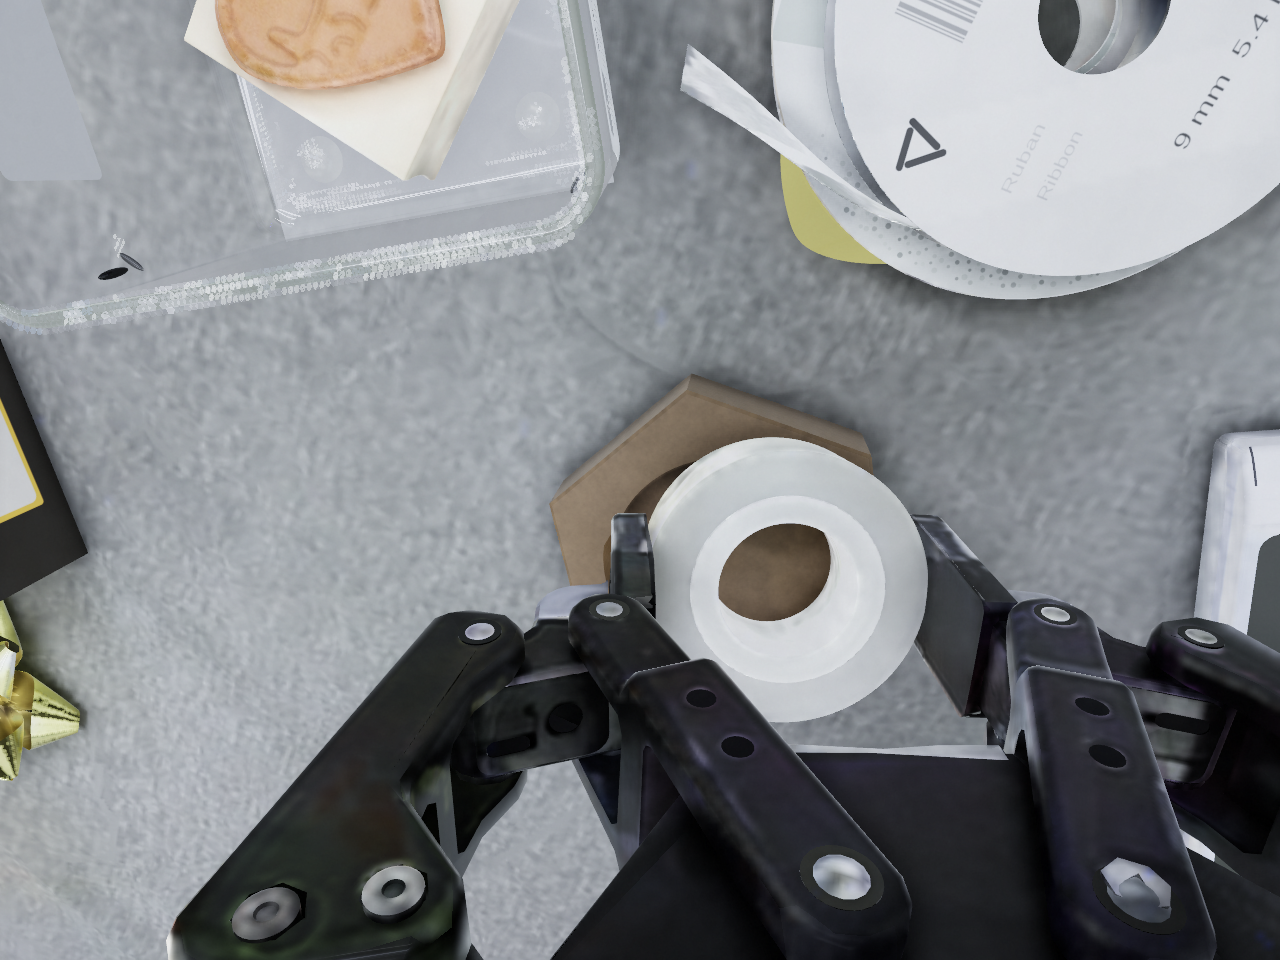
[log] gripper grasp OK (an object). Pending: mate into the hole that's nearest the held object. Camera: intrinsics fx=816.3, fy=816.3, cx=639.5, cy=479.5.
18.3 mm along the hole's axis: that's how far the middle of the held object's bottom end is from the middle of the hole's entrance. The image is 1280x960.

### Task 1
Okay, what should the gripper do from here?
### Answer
Swing the object's rear end 8.9 degrees to the left and 9.9 degrees further from the camera, pivoting on its leading end. Move the object 10 mm to the left and 10 mm further from the camera. Then push it straight in.
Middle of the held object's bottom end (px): (763, 562)
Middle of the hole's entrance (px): (720, 565)
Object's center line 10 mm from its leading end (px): (772, 576)
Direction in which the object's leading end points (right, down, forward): [-0.03, -0.18, 0.98]
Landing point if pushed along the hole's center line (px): (762, 527)
